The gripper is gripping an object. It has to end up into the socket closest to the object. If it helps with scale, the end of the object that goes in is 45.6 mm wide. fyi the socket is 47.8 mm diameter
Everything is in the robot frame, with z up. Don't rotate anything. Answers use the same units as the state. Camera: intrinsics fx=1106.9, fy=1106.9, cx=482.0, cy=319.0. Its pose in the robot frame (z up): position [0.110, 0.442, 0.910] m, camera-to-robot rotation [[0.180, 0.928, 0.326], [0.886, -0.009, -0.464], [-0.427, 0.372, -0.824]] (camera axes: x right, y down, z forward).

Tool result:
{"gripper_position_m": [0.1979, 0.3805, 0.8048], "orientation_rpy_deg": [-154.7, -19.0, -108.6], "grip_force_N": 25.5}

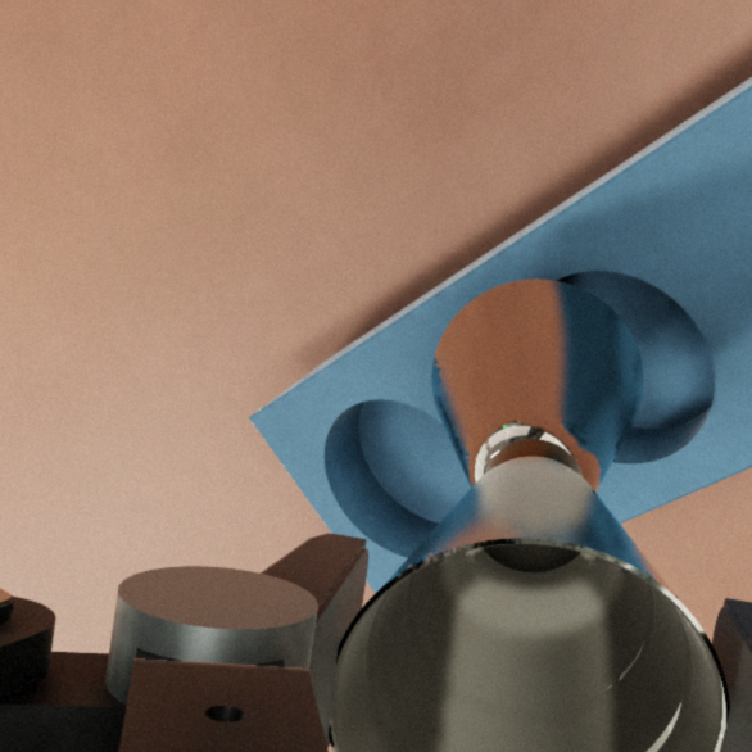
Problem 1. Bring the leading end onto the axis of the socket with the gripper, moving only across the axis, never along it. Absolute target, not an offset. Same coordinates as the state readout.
[0.2030, 0.3905, 0.8048]
